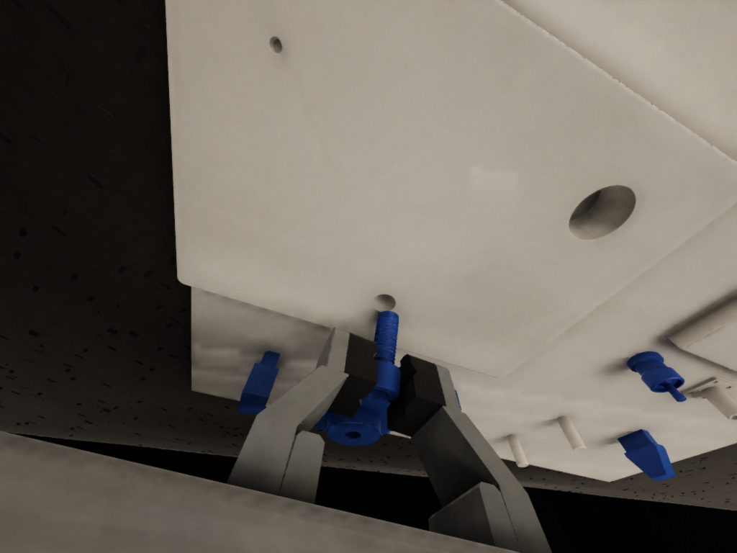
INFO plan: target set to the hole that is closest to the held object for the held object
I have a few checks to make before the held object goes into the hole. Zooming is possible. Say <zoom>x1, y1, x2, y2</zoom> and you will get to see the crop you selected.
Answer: <zoom>320, 280, 450, 410</zoom>
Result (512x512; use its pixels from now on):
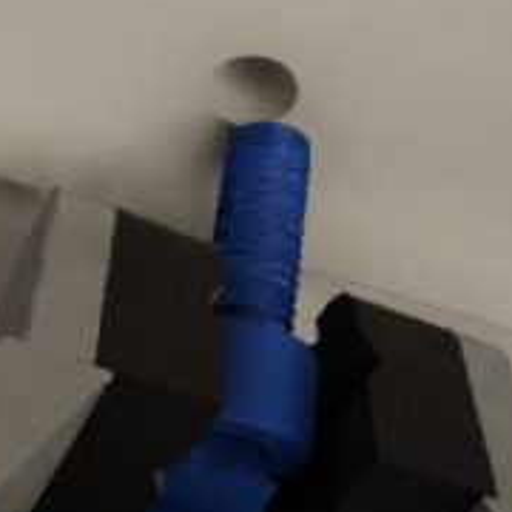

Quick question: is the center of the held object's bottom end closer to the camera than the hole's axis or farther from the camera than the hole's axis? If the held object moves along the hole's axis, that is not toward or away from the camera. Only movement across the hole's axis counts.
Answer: farther

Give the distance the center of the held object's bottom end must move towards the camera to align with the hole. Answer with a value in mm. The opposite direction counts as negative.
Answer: 3.6

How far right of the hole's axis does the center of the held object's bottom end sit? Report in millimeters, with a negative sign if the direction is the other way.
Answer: 1.7

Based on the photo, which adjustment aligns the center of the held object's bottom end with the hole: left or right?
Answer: left

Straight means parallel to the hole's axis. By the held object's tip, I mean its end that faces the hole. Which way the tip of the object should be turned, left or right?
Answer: It should be turned to the left.

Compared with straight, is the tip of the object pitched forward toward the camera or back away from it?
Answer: The tip is pitched forward toward the camera.

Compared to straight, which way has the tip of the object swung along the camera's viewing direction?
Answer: Toward the camera

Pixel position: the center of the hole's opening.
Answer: (250, 92)

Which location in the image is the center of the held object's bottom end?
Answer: (270, 145)

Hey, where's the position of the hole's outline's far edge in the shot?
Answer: (252, 125)

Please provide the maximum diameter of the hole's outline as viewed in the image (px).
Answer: 92

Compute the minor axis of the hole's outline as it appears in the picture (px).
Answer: 67

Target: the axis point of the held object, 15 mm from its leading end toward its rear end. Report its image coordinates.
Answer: (250, 289)

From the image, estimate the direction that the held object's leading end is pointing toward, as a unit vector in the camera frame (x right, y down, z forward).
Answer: [0.17, -0.74, 0.65]

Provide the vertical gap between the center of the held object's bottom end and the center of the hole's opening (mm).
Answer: 3.7

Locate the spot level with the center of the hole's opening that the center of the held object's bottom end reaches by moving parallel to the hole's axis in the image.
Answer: (268, 118)

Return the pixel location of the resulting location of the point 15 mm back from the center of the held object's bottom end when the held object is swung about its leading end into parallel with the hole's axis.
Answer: (276, 272)

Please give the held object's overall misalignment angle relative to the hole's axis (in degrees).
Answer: 14.3
